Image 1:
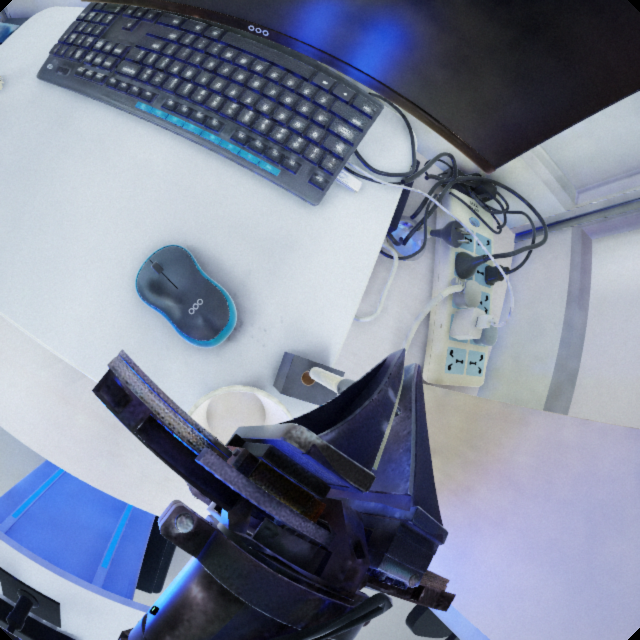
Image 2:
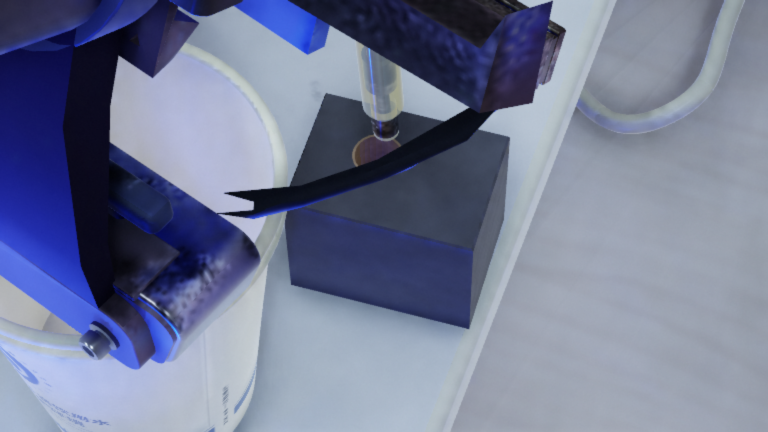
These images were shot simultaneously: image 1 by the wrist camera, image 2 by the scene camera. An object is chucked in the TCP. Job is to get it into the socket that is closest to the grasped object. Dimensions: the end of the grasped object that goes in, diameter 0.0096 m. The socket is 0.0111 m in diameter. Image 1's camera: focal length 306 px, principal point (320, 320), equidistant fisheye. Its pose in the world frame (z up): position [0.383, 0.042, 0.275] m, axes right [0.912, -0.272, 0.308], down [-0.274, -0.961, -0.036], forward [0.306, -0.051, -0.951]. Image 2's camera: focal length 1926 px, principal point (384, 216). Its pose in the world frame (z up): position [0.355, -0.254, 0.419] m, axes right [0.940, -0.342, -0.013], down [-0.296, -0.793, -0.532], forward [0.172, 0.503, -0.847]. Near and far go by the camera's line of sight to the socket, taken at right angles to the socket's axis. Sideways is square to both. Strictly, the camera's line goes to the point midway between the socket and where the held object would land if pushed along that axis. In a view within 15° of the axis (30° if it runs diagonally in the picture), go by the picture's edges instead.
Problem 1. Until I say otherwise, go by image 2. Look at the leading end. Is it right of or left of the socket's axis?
Right
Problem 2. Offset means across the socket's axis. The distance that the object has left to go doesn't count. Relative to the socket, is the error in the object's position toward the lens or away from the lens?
Away from the lens
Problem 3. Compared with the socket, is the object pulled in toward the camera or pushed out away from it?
Pushed out
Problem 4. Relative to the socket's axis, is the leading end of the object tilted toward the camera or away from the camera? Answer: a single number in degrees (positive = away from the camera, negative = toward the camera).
0
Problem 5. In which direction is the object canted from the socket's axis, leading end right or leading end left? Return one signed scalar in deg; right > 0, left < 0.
3
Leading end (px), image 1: (312, 371)
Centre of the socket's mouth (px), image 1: (308, 378)
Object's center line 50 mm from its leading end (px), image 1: (330, 380)
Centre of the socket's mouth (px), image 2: (378, 155)
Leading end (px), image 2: (386, 130)
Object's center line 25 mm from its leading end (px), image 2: (379, 67)
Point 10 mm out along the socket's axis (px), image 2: (377, 131)
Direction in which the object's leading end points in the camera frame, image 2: [0.06, 0.53, 0.84]
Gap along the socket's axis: 0.2 cm
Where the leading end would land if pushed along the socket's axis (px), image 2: (386, 135)
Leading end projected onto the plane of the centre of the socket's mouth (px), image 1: (311, 371)
